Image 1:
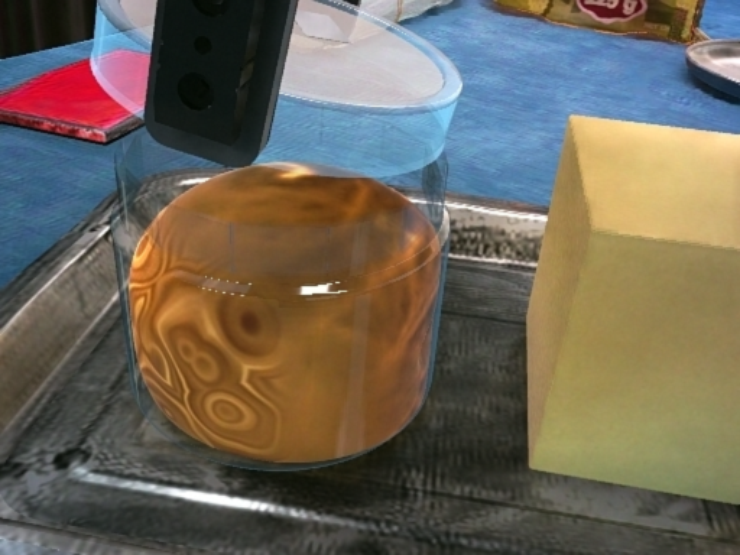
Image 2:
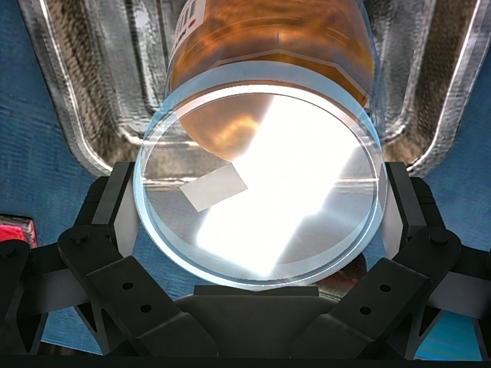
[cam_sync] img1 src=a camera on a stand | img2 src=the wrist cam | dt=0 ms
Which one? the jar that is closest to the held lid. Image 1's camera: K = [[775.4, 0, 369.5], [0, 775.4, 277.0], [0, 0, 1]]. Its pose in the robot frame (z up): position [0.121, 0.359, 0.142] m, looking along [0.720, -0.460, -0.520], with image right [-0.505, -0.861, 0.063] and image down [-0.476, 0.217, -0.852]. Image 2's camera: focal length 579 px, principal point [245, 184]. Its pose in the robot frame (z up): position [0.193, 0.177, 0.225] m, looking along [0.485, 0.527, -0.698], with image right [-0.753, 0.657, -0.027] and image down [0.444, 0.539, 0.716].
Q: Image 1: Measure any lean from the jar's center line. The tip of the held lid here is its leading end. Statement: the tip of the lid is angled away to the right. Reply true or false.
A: false

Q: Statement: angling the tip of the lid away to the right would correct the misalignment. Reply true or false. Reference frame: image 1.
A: true

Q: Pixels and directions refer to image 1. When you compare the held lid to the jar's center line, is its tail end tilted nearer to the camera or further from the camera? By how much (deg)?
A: 2° nearer

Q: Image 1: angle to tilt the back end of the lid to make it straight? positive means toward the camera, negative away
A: -2°

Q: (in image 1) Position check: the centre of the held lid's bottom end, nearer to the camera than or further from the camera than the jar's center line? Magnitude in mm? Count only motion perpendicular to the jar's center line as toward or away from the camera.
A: 5 mm further

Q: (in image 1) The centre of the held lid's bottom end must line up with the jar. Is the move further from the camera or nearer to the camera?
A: nearer

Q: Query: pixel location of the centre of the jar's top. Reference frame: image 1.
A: [284, 155]

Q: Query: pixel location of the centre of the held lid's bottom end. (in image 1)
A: [277, 90]

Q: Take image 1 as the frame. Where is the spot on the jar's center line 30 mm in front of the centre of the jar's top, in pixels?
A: [284, 28]

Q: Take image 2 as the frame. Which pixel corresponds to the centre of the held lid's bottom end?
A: [260, 174]

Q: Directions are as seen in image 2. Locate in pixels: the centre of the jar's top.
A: [273, 141]

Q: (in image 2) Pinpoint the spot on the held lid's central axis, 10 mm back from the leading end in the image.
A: [259, 191]

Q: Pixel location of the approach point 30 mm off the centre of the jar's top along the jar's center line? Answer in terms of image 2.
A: [274, 202]

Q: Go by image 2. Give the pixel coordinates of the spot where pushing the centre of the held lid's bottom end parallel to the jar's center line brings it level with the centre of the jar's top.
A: [260, 147]

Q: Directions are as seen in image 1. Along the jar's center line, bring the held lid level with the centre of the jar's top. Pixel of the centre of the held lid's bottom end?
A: [277, 146]
